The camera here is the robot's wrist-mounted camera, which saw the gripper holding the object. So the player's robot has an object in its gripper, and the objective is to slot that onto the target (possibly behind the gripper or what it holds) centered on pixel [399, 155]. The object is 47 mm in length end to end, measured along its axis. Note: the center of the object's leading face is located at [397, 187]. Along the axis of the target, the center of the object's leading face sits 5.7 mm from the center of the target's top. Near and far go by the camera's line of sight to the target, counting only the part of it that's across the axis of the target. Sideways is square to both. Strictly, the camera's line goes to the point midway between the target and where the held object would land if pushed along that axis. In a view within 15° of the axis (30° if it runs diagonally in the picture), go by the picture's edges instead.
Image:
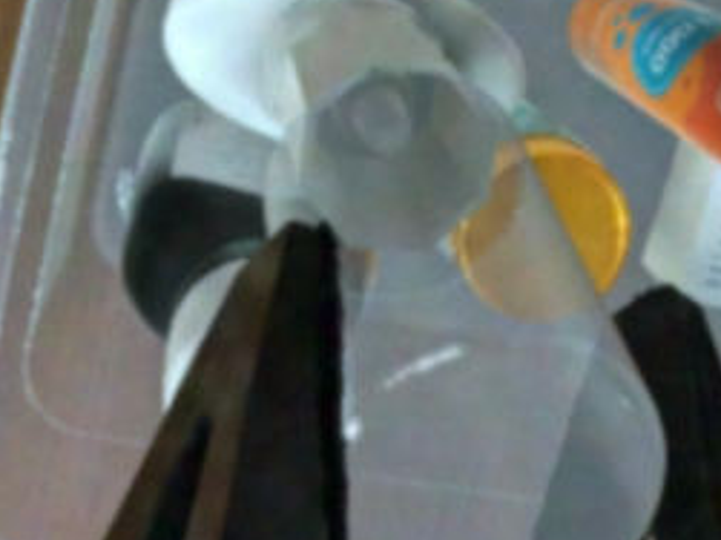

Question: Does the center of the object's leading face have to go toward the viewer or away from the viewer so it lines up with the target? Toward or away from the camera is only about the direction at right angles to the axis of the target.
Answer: toward

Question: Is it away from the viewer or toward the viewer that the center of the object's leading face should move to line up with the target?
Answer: toward

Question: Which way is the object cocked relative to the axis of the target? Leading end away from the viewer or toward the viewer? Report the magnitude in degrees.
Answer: toward, 11°

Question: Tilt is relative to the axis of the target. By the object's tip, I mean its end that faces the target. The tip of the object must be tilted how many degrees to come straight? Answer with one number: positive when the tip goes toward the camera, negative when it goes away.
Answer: -11°
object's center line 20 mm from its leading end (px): [429, 292]
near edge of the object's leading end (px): [341, 81]
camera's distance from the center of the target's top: 14.0 cm
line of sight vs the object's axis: 33°
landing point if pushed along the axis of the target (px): [389, 172]
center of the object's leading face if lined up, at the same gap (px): [407, 170]
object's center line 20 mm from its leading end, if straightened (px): [428, 255]
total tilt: 12°
